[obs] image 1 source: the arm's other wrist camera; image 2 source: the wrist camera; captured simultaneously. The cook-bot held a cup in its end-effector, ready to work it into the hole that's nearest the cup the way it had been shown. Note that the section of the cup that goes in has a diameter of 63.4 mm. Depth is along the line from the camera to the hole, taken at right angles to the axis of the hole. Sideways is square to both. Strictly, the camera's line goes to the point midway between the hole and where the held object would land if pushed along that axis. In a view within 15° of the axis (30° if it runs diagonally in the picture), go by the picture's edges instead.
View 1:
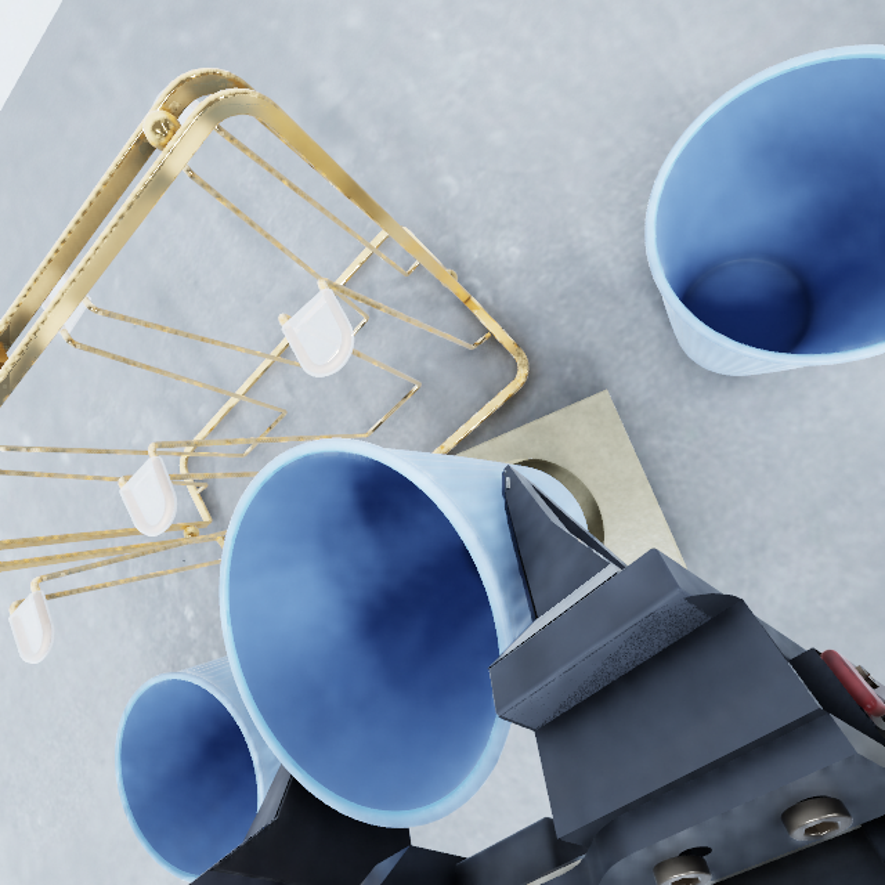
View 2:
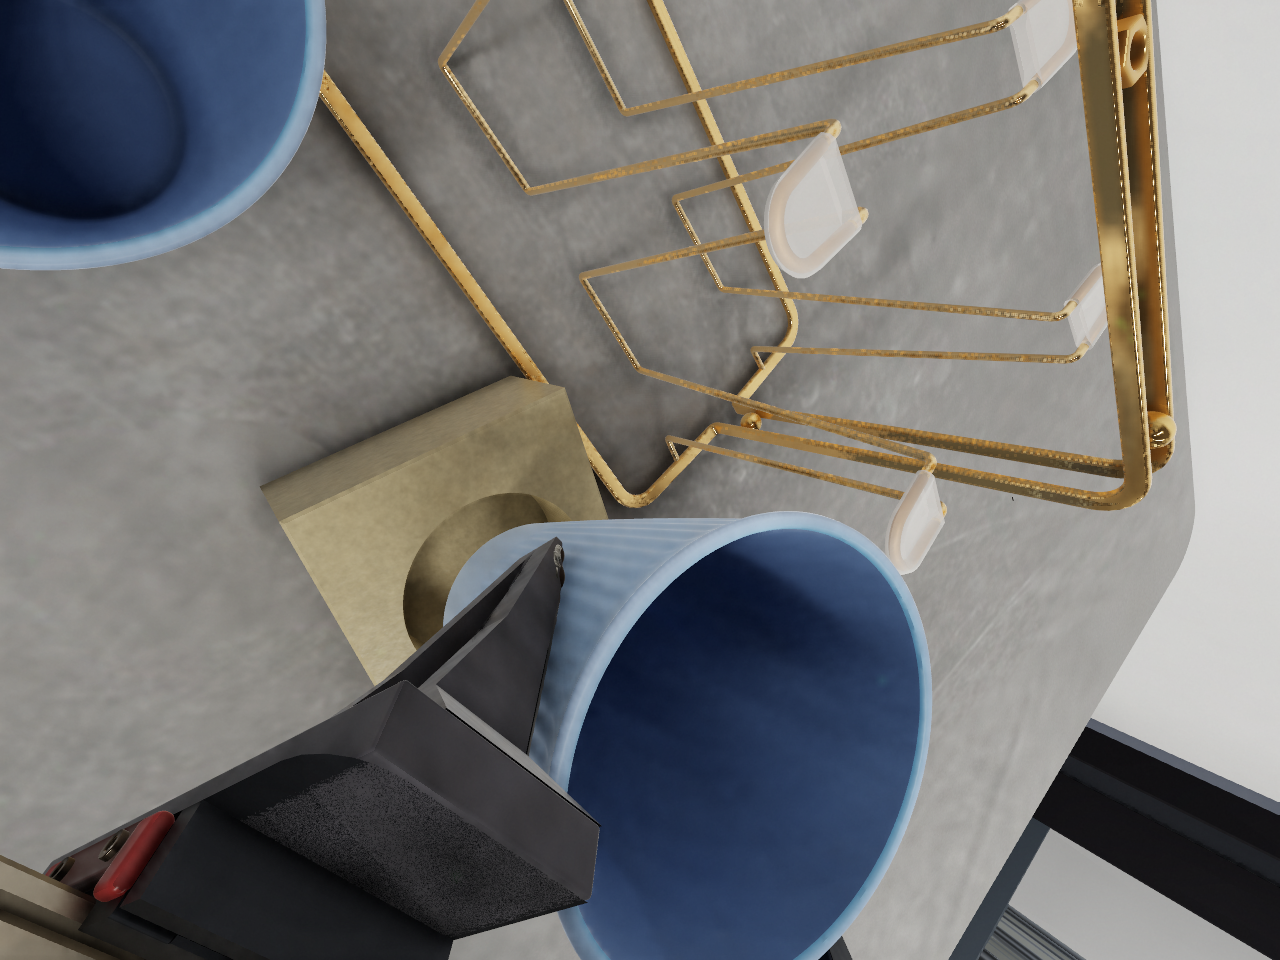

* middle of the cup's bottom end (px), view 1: (520, 535)
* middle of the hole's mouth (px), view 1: (528, 530)
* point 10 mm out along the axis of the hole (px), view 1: (523, 533)
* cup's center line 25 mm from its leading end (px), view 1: (493, 548)
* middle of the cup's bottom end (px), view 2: (534, 614)
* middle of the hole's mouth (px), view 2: (502, 588)
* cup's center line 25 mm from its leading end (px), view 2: (570, 635)
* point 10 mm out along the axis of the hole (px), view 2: (515, 599)
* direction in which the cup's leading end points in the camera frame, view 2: [-0.52, -0.06, 0.85]
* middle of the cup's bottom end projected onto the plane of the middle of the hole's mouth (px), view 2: (506, 590)
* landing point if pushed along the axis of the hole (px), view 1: (530, 528)
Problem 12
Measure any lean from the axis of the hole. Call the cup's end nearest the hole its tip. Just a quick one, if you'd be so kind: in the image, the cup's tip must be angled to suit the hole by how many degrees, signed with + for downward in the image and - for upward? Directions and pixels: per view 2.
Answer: -4°
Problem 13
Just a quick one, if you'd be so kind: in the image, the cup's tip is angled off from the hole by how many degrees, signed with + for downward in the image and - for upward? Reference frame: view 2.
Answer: +4°
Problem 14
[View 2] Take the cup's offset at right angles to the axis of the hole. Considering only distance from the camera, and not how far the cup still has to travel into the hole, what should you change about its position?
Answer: Move it closer to the camera
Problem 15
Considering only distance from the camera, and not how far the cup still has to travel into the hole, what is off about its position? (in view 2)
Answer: It is too far from the camera
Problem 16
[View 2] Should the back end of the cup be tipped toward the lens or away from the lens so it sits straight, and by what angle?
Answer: Away from the lens, 9°
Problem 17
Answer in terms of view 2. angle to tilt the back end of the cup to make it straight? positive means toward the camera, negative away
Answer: -9°
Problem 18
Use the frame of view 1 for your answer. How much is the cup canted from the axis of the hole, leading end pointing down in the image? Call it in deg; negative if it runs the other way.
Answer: -4
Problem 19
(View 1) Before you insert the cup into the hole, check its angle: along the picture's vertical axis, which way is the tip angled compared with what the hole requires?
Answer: Up
